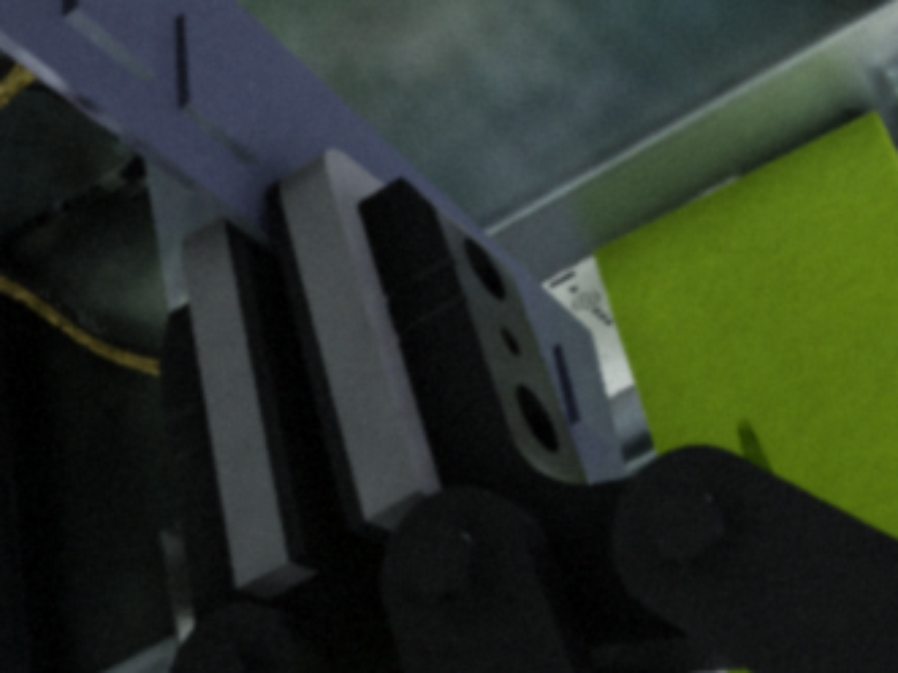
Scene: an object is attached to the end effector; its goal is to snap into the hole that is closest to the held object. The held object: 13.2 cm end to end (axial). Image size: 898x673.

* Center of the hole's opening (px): [773, 513]
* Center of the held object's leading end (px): [609, 422]
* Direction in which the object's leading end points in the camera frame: [0.43, 0.50, 0.75]
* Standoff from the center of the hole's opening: 21 mm
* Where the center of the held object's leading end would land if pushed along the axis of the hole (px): [668, 469]
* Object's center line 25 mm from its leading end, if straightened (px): [524, 352]
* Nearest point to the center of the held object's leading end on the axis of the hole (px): [721, 467]
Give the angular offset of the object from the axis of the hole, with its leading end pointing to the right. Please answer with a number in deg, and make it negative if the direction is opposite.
3
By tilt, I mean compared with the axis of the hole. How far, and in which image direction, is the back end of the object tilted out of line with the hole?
3° to the left
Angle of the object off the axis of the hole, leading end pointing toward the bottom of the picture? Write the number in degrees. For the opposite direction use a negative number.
4
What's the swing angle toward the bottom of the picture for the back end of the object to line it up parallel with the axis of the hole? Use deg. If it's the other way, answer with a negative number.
4
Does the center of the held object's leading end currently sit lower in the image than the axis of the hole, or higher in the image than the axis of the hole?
Higher
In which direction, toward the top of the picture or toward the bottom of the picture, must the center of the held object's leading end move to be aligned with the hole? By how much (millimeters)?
8 mm down
